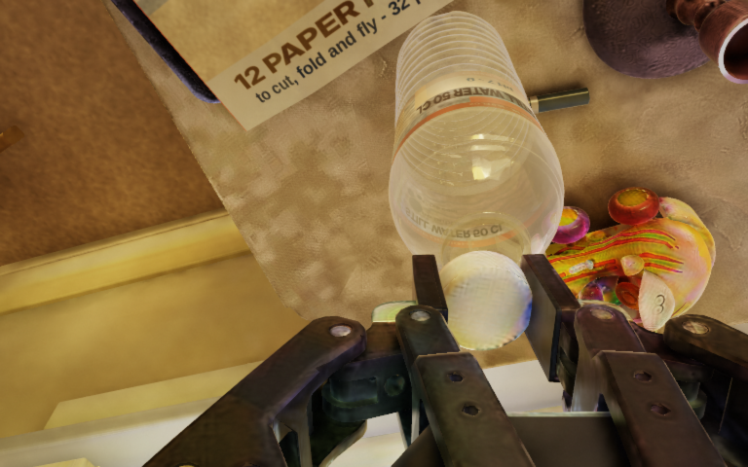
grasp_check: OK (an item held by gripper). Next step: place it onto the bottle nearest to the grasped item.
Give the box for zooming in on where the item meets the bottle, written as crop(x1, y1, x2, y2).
crop(390, 200, 560, 370)
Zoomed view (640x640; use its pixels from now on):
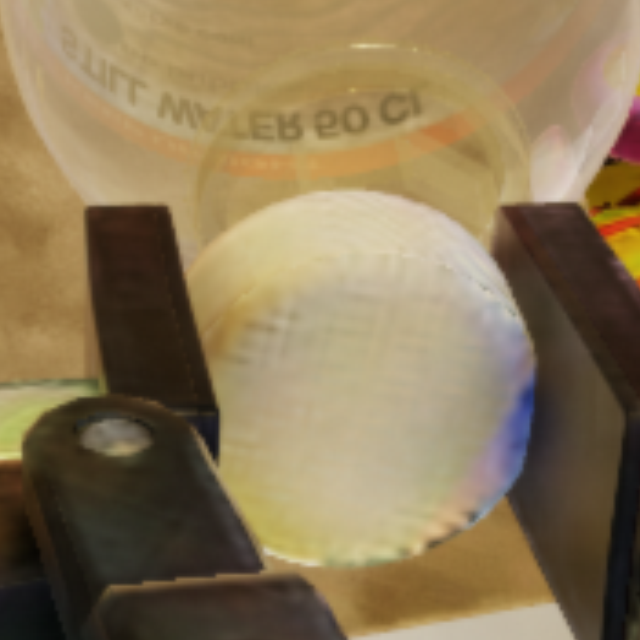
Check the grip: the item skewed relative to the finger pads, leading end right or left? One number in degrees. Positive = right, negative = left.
0
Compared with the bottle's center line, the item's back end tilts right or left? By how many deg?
Right, 5°
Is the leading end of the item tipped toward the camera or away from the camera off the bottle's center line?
Away
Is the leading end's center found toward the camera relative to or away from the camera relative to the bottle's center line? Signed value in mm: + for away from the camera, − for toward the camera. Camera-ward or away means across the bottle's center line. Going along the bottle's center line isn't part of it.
0.2
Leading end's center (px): [335, 350]
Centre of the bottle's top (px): [374, 289]
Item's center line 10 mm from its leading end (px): [357, 417]
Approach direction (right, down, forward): [0.04, -0.61, 0.79]
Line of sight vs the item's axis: 32°
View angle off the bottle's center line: 42°
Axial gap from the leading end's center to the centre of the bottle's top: 6.4 mm
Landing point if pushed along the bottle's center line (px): [327, 297]
